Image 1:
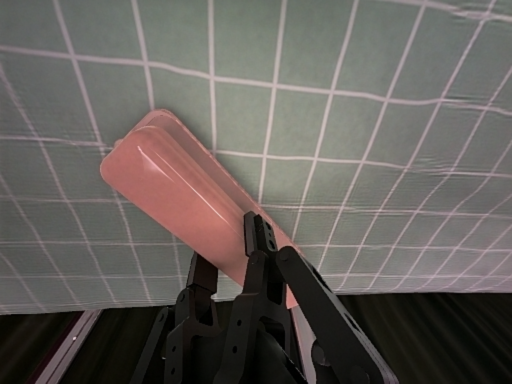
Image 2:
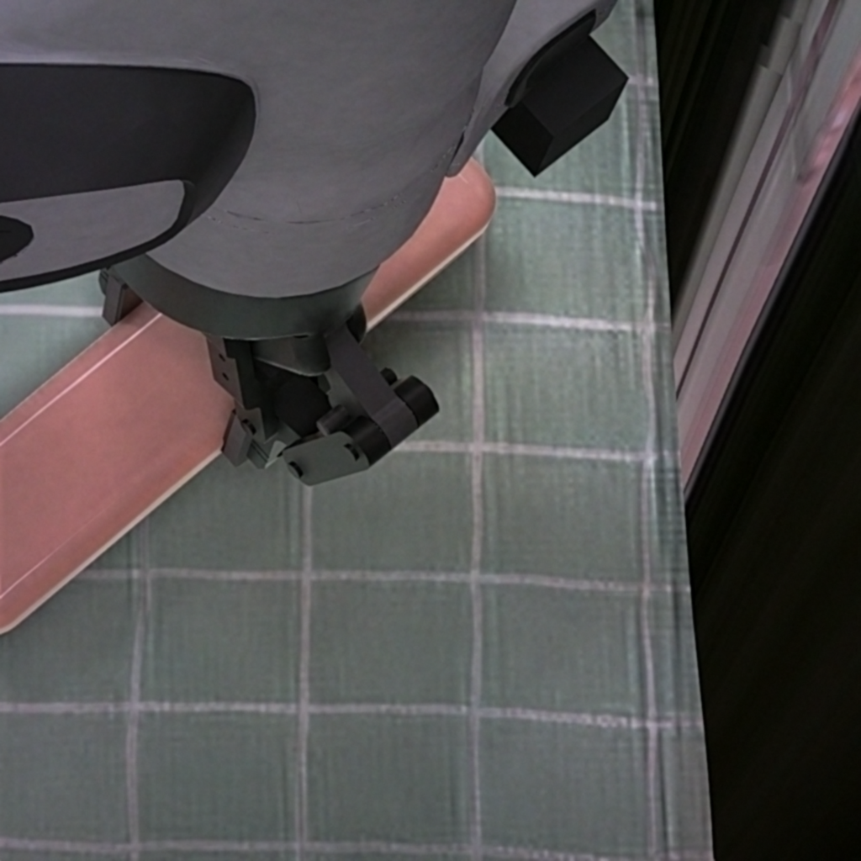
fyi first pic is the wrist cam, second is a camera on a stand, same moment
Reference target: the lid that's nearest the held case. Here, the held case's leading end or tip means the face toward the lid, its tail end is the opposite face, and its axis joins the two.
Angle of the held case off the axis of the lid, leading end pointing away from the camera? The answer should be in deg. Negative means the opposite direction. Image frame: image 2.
4
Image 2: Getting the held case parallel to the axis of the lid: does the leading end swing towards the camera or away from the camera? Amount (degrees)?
4° towards
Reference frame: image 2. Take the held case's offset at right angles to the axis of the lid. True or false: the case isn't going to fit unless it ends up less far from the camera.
False
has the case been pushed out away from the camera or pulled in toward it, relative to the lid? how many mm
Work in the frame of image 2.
pulled in toward the camera, 1.0 mm
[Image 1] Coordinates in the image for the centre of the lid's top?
(232, 217)
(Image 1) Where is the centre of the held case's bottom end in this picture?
(231, 233)
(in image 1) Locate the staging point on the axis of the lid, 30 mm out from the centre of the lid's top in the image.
(231, 243)
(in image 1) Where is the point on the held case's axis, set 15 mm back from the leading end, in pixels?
(229, 246)
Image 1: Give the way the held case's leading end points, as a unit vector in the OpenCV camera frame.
[0.00, -0.50, 0.86]
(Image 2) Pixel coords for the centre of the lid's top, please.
(180, 382)
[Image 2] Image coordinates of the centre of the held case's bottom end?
(199, 370)
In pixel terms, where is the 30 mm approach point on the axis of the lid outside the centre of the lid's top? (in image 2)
(177, 350)
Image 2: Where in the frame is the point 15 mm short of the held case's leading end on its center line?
(197, 357)
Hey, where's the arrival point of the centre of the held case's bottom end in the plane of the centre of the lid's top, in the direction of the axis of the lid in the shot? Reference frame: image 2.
(200, 384)
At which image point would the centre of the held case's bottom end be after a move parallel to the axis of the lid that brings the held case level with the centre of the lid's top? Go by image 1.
(231, 222)
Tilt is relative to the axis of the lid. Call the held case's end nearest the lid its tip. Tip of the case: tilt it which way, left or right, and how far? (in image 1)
4° to the left
